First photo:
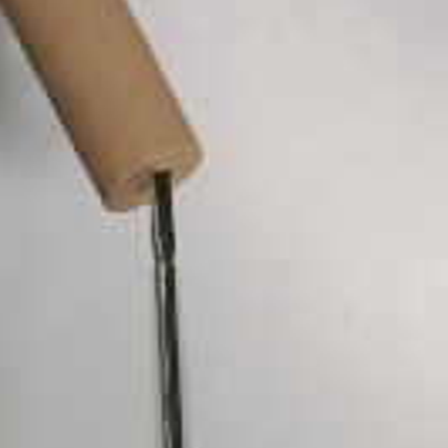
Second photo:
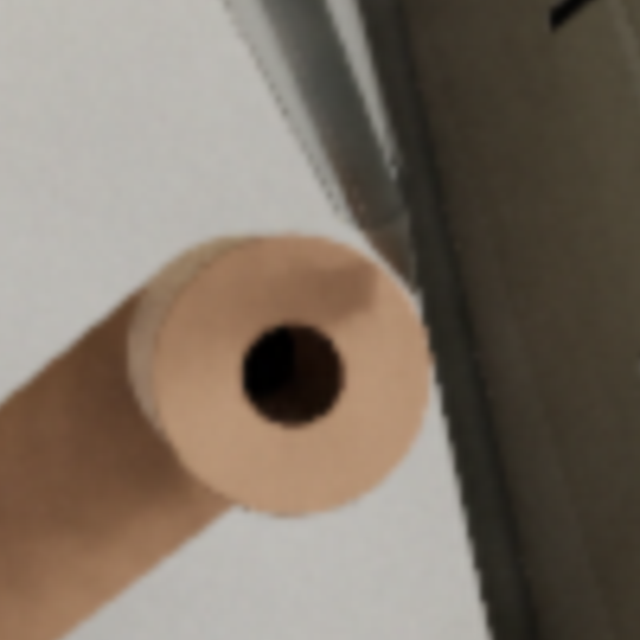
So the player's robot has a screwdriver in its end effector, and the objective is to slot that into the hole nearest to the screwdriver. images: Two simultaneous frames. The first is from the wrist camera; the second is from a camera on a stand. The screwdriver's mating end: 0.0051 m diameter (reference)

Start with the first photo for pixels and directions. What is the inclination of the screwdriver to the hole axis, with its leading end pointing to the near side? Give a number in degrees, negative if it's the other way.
-6

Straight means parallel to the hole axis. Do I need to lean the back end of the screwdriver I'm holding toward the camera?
No.

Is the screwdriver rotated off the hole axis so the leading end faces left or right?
Right

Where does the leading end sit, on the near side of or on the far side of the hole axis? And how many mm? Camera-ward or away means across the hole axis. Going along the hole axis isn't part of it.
8.6 mm to the near side

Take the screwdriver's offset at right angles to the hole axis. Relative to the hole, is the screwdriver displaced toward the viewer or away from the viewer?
Toward the viewer
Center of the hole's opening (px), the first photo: (154, 181)
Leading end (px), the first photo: (160, 172)
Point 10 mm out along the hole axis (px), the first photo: (186, 242)
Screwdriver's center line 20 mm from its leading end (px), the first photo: (167, 313)
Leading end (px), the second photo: (404, 276)
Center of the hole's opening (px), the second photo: (293, 375)
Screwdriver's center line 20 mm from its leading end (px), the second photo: (355, 153)
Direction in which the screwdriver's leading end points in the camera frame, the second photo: [0.18, 0.37, 0.91]
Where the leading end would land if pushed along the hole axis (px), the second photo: (399, 275)
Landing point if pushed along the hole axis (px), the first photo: (153, 159)

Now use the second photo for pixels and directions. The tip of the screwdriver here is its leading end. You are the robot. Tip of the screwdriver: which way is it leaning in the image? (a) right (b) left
a

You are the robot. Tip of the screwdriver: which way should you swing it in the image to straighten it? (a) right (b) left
b
